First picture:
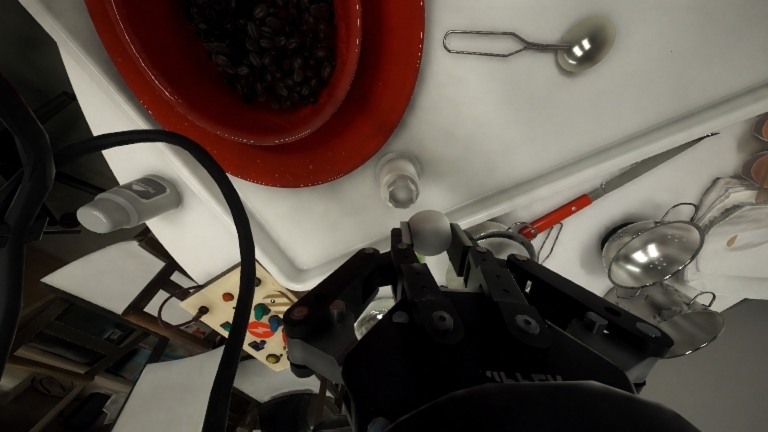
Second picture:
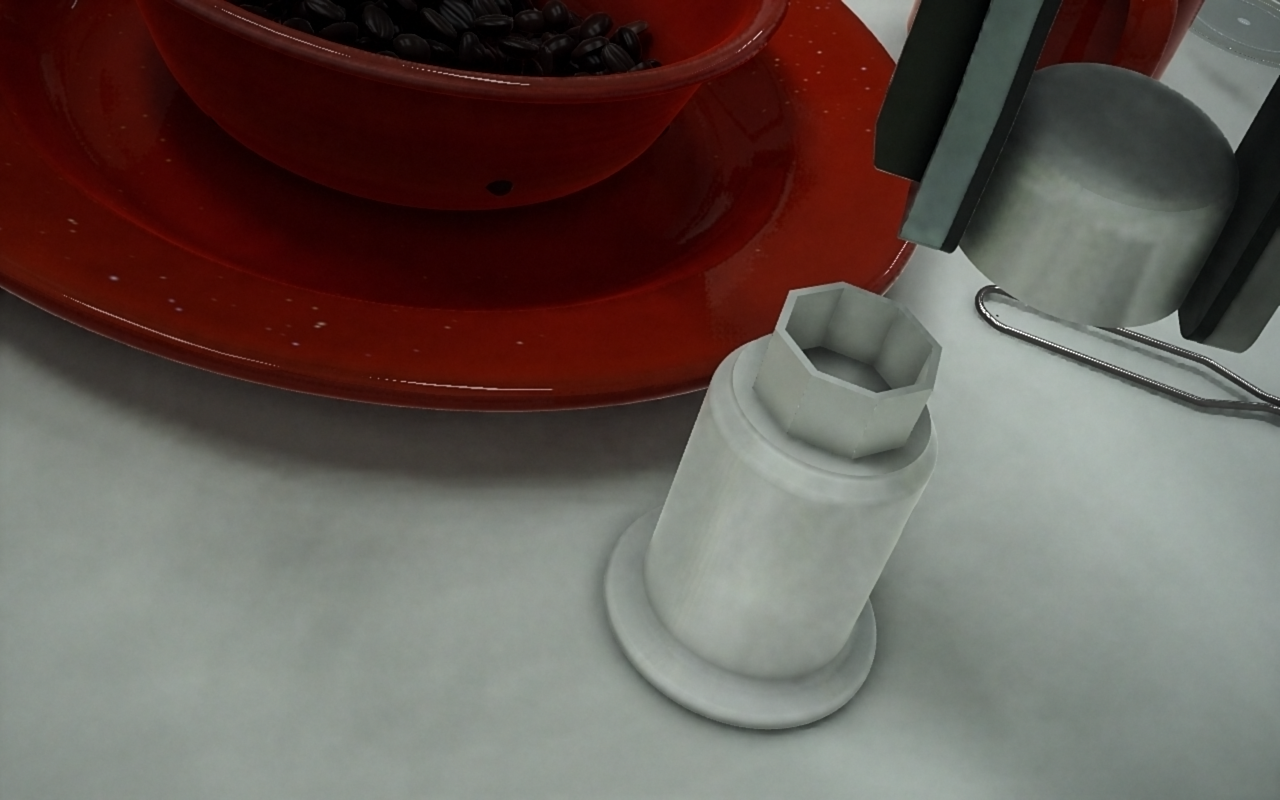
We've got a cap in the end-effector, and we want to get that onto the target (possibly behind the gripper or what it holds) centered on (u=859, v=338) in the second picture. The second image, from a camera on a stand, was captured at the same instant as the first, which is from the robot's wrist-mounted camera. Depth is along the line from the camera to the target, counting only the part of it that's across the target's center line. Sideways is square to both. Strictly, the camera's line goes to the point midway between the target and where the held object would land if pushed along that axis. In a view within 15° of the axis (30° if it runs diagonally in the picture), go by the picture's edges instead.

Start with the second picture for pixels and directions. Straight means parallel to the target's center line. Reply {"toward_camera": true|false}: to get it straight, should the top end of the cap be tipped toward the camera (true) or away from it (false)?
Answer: {"toward_camera": false}
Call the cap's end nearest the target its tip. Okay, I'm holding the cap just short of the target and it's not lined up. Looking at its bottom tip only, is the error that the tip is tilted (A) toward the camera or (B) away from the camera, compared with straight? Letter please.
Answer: B
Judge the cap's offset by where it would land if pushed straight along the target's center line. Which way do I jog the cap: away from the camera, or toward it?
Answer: away
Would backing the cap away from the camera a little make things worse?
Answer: No
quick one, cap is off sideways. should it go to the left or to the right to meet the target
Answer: to the left
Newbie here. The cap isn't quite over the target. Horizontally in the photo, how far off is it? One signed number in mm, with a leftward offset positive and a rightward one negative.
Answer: -19.0 mm
